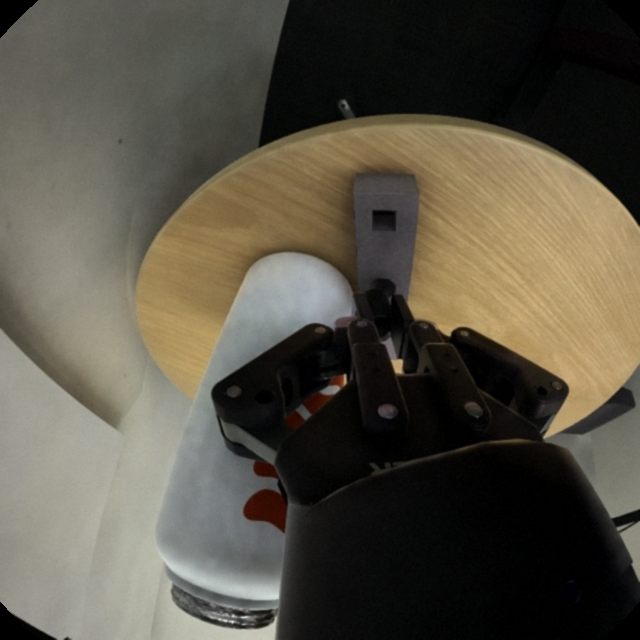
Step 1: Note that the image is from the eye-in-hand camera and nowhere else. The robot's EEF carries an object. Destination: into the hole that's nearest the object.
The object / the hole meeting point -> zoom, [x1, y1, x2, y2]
[320, 240, 430, 350]
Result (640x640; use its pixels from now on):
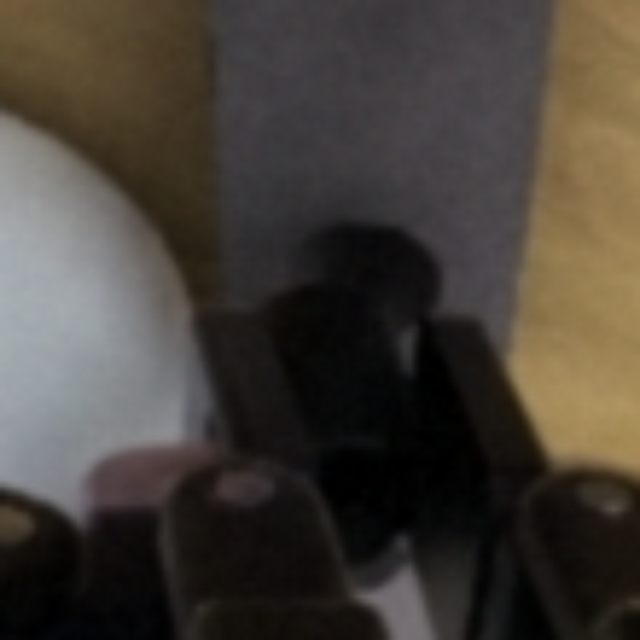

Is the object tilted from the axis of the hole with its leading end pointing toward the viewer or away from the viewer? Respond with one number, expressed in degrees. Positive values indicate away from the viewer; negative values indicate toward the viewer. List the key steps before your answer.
If it were straight, the object would be seen about 46° from end-on
It's seen about 46° from end-on
Its back end leans 46 - 46 = 0°
=> 0

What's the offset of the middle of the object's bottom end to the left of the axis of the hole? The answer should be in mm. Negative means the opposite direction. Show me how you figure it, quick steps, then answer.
Leading end at (320, 332), hole at (360, 284)
Gap along the axis ≈ 8.8 mm
Pushed straight in, it lands at (322, 273)
Its miss has a component of 37.7 px to the left
Scale that way ≈ 9.12 px/mm
Offset = 37.7 / 9.12 = 4.1 mm
=> 4.1

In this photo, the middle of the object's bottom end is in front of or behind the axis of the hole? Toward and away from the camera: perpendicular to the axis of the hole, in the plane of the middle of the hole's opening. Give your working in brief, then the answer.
Leading end at (320, 332), hole at (360, 284)
Gap along the axis ≈ 8.8 mm
Pushed straight in, it lands at (322, 273)
Its miss has a component of 9.4 px toward the viewer
Scale that way ≈ 6.52 px/mm
Offset = 9.4 / 6.52 = 1.4 mm
=> In front

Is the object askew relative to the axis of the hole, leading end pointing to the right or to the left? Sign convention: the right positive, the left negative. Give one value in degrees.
-7

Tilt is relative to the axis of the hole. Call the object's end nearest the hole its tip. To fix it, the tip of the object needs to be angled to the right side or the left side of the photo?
It needs to be angled to the right side.
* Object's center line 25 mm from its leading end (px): (343, 520)
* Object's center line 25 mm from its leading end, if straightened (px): (311, 521)
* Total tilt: 7°
